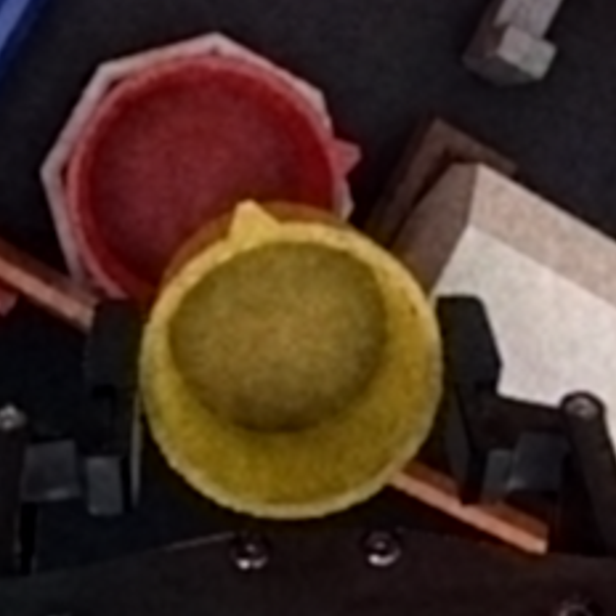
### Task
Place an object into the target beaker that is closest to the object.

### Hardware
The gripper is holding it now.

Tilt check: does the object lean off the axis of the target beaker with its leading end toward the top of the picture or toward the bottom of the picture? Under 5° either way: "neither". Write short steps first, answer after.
Leading end at (277, 325)
30 mm back along its center line: (287, 357)
If it were straight, that would be at (300, 351)
The difference has a component of 5.4 px toward the bottom of the picture
At about 5.83 px/mm, that's 5.4 / 5.83 = 0.9 mm
Its rear end leans asin(0.9 / 30) = 2° that way, so its leading end points toward the top of the picture
=> neither
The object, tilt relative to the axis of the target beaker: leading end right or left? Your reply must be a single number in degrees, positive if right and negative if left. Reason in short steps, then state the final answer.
Leading end at (277, 325)
30 mm back along its center line: (287, 357)
If it were straight, that would be at (300, 351)
The difference has a component of 13.4 px left
At about 5.91 px/mm, that's 13.4 / 5.91 = 2.3 mm
Its rear end leans asin(2.3 / 30) = 4° that way, so its leading end points right
=> +4
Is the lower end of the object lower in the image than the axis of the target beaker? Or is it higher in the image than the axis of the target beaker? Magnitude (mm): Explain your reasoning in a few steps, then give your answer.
Leading end at (277, 325), target beaker at (206, 193)
Gap along the axis ≈ 8.9 mm
Pushed straight in, it lands at (271, 318)
Its miss has a component of 126.5 px toward the bottom of the picture
Scale that way ≈ 4.96 px/mm
Offset = 126.5 / 4.96 = 25.5 mm
=> lower, 25.5 mm
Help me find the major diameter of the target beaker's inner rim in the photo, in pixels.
255 px
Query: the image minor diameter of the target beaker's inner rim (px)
248 px
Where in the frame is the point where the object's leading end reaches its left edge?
(153, 325)
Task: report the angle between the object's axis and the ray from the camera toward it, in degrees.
11°
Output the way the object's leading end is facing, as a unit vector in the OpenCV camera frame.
[0.02, 0.03, 1.00]
